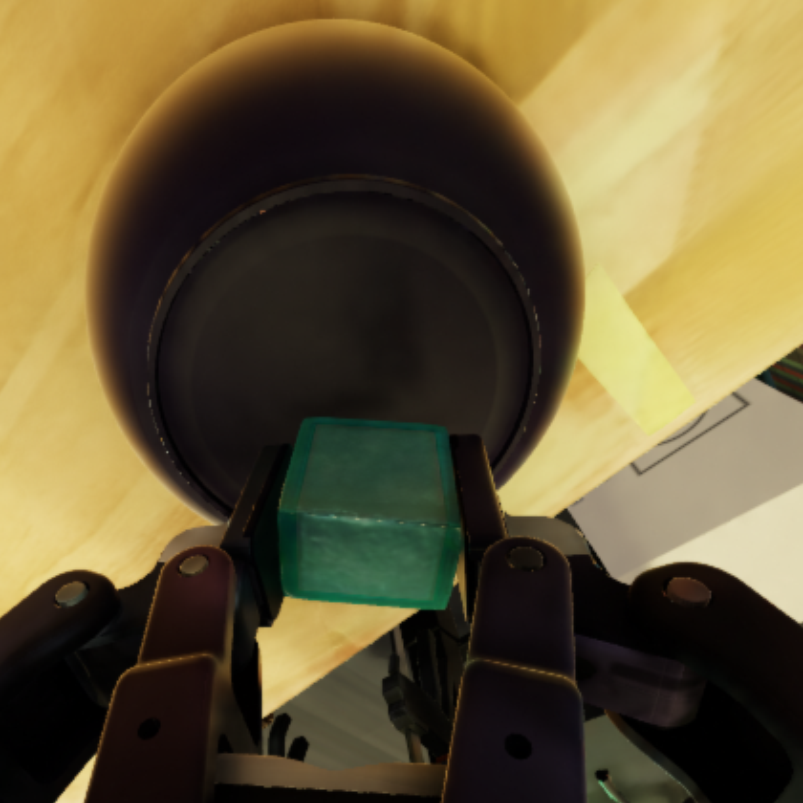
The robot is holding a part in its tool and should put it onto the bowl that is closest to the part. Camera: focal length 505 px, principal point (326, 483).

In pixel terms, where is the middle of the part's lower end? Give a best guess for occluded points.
(372, 463)

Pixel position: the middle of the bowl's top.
(345, 401)

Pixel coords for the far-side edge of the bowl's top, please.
(373, 537)

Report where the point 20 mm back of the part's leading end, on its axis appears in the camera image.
(369, 516)

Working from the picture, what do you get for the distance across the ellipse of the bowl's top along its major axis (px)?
375

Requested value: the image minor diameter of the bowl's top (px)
346

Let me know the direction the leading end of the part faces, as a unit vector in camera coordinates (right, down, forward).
[0.10, -0.58, 0.80]

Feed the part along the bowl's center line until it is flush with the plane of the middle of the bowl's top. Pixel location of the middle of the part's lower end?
(362, 421)

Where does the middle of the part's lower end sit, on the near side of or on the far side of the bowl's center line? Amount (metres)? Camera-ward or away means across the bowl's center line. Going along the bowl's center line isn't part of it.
0.0070 m to the far side

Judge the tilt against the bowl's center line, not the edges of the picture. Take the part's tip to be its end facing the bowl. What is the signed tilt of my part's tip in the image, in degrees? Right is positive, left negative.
9°

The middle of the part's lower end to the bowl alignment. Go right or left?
left

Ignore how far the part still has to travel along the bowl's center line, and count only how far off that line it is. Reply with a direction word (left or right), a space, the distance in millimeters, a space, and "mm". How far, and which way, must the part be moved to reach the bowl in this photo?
left 3.5 mm

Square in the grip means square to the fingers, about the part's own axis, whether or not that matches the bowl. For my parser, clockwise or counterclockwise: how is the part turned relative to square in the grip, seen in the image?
clockwise
